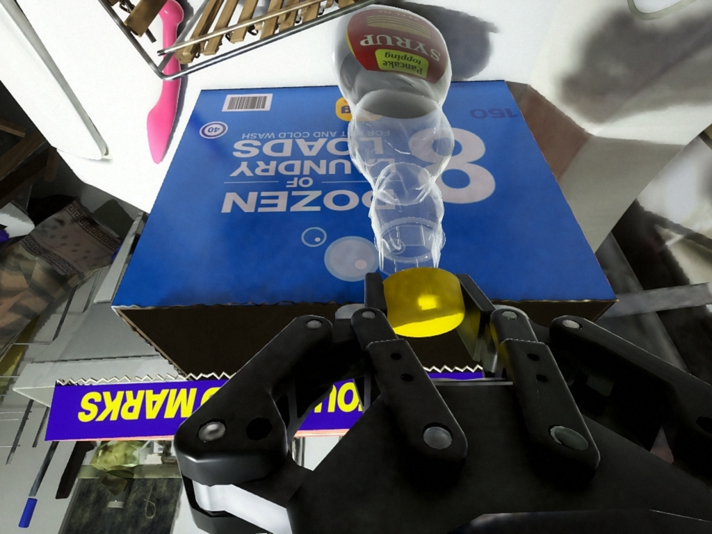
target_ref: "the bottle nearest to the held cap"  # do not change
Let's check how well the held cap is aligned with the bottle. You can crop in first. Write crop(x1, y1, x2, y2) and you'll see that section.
crop(340, 200, 490, 350)
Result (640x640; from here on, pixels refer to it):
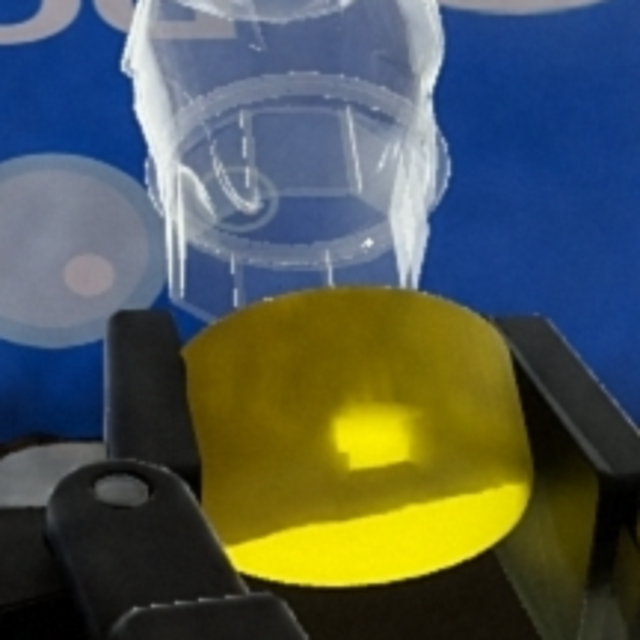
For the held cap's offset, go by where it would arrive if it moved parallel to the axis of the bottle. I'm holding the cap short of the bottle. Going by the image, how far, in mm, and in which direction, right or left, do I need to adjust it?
3 mm, left
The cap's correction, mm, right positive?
-3 mm
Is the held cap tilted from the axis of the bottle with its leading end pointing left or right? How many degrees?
left, 1 degree
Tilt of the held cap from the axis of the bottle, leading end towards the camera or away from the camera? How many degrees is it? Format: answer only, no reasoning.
0 degrees
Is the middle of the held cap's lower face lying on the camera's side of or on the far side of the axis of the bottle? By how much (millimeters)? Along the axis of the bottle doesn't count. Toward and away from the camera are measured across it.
camera's side, 6 mm
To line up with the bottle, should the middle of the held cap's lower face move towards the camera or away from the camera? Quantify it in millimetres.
away, 6 mm
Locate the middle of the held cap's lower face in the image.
(336, 380)
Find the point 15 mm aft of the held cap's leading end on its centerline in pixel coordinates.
(354, 511)
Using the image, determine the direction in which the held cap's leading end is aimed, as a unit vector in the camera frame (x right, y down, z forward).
[-0.02, -0.81, 0.58]
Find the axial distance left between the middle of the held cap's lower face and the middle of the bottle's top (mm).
19 mm
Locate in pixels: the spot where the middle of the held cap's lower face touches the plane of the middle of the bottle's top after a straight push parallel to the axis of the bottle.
(317, 230)
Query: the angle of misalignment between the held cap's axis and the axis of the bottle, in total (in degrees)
1 degree
